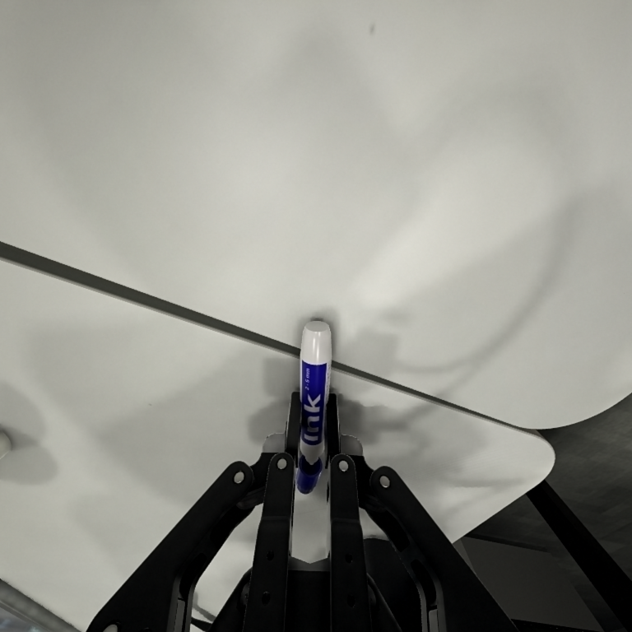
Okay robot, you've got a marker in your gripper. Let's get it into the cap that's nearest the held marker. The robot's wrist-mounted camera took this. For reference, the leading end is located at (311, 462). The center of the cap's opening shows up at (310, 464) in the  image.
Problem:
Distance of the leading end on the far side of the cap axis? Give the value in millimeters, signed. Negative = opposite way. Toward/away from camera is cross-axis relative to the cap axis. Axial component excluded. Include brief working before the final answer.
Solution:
Leading end at (311, 462), cap at (310, 464)
Gap along the axis ≈ 2.9 mm
Pushed straight in, it lands at (310, 464)
Its miss has a component of 0.0 px nearer to the camera
Scale that way ≈ 1.33 px/mm
Offset = 0.0 / 1.33 = 0.0 mm
Answer: 0.0
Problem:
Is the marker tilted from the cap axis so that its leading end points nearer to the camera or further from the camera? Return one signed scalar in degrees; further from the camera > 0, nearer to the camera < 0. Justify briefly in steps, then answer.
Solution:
Leading end at (311, 462)
50 mm back along its center line: (313, 415)
If it were straight, that would be at (324, 415)
The difference has a component of 2.7 px nearer to the camera
At about 1.22 px/mm, that's 2.7 / 1.22 = 2.2 mm
Its tail end leans asin(2.2 / 50) = 3° that way, so its leading end points further from the camera
Answer: 3
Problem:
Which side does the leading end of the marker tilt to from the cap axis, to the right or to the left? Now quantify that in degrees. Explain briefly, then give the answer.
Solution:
Leading end at (311, 462)
50 mm back along its center line: (313, 415)
If it were straight, that would be at (324, 415)
The difference has a component of 10.6 px to the left
At about 1.53 px/mm, that's 10.6 / 1.53 = 6.9 mm
Its tail end leans asin(6.9 / 50) = 8° that way, so its leading end points to the right
Answer: Right, 8 degrees
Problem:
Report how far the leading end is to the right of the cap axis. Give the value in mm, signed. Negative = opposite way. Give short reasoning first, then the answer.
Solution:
Leading end at (311, 462), cap at (310, 464)
Gap along the axis ≈ 2.9 mm
Pushed straight in, it lands at (310, 464)
Its miss has a component of 0.4 px to the right
Scale that way ≈ 1.33 px/mm
Offset = 0.4 / 1.33 = 0.3 mm
Answer: 0.3
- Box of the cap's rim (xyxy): [301, 454, 320, 474]
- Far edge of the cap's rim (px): (313, 455)
